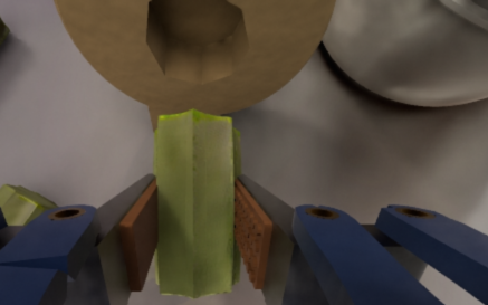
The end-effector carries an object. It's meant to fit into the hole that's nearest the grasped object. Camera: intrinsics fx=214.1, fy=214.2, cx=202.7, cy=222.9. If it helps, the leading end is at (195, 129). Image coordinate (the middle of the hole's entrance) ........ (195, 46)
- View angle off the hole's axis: 46 degrees

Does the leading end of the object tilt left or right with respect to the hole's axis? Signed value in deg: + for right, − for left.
-1

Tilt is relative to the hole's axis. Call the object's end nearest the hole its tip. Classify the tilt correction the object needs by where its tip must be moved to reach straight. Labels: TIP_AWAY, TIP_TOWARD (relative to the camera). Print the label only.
TIP_AWAY

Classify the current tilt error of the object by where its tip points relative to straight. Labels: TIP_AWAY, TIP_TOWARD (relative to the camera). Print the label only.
TIP_TOWARD
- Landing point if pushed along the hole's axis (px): (196, 69)
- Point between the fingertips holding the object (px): (196, 198)

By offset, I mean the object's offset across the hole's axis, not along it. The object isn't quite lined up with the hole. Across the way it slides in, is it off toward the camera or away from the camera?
away
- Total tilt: 6 degrees
